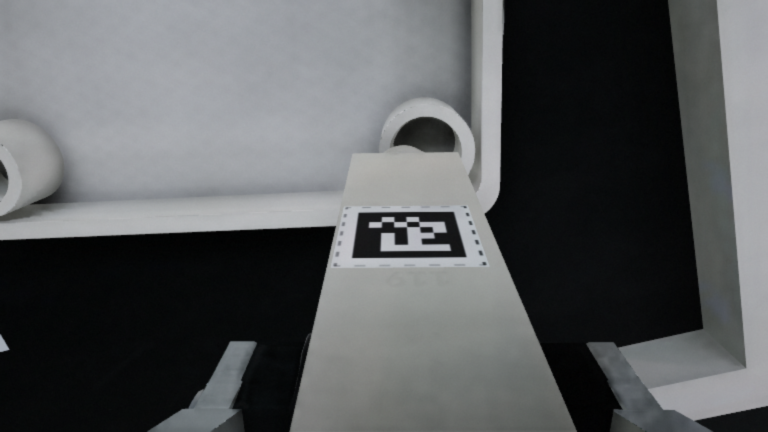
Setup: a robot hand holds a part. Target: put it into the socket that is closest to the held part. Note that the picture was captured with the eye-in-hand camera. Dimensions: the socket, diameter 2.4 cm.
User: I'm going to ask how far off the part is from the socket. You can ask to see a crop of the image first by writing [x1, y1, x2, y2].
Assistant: [310, 50, 540, 280]
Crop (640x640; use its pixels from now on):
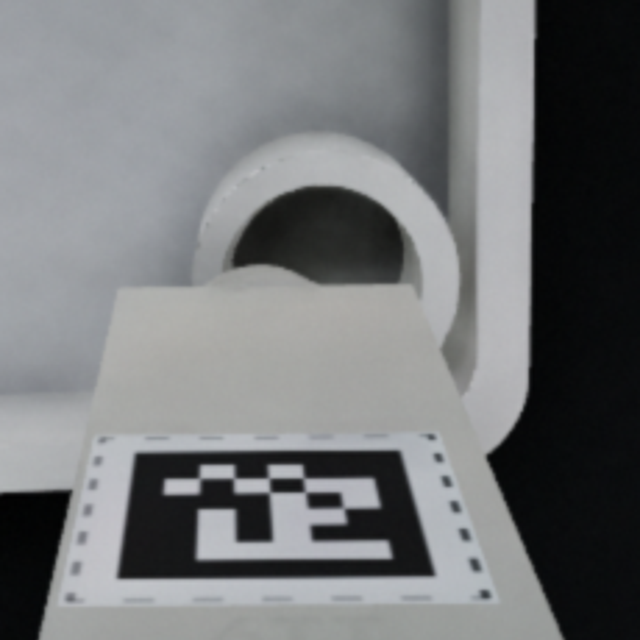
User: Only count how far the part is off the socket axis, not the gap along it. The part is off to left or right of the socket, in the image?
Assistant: Left
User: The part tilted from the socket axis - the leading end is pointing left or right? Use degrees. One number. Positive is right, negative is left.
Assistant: -1
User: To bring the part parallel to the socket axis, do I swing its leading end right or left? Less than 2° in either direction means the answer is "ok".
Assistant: ok
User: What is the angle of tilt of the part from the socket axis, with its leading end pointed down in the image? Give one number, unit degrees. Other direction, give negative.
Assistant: -6
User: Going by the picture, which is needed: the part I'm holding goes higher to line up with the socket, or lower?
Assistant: higher
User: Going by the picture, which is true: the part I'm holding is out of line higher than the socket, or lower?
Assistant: lower
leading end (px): (259, 342)
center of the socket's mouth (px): (321, 286)
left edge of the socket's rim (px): (221, 285)
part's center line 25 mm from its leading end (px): (264, 419)
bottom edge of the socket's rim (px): (318, 382)
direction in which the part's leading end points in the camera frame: [0.01, -0.40, 0.91]
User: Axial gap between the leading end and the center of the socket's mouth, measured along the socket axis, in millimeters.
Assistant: Can't tell exactly when looking along the axis: about 0 to 10 mm. A look from the side would settle it.
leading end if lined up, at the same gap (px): (322, 289)
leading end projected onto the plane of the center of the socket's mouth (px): (258, 338)
